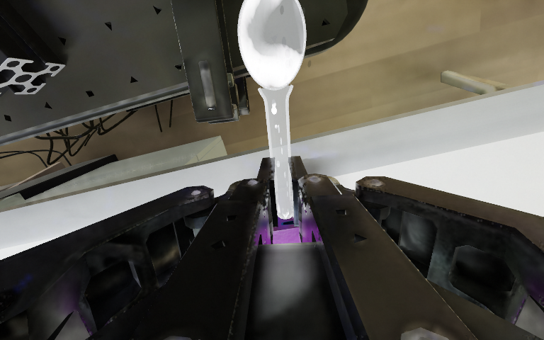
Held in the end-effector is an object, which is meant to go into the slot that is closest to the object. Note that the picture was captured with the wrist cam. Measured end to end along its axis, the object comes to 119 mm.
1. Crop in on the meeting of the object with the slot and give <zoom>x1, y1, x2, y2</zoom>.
<zoom>230, 170, 330, 270</zoom>
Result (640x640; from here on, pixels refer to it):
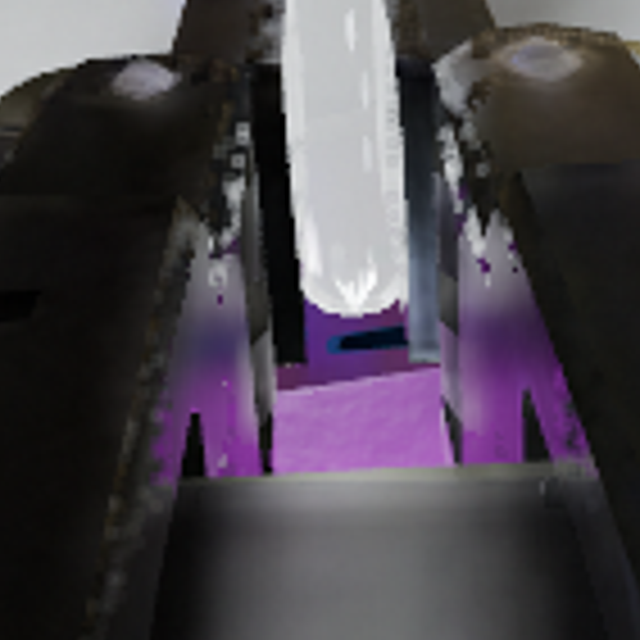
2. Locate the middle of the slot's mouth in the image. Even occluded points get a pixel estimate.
(395, 337)
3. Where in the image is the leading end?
(356, 309)
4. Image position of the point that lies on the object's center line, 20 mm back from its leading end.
(345, 162)
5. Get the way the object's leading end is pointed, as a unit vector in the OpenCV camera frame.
[0.09, 0.82, 0.56]
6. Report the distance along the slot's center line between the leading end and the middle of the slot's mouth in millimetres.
5.3 mm
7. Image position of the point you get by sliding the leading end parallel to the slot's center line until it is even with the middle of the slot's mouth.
(365, 352)
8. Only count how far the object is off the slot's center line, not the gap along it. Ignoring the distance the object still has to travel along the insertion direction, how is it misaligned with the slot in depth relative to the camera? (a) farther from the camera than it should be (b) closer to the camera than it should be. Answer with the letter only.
b
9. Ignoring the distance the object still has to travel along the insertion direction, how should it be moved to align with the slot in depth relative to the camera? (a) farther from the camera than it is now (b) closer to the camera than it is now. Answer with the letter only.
a
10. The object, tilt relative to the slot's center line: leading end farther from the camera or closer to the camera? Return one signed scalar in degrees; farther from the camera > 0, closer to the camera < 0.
14.5
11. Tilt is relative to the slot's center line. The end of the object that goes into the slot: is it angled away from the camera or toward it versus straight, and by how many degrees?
Away from the camera, 14.5°
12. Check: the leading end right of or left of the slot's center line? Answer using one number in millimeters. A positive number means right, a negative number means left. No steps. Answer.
-3.4
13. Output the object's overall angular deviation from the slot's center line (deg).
15.4
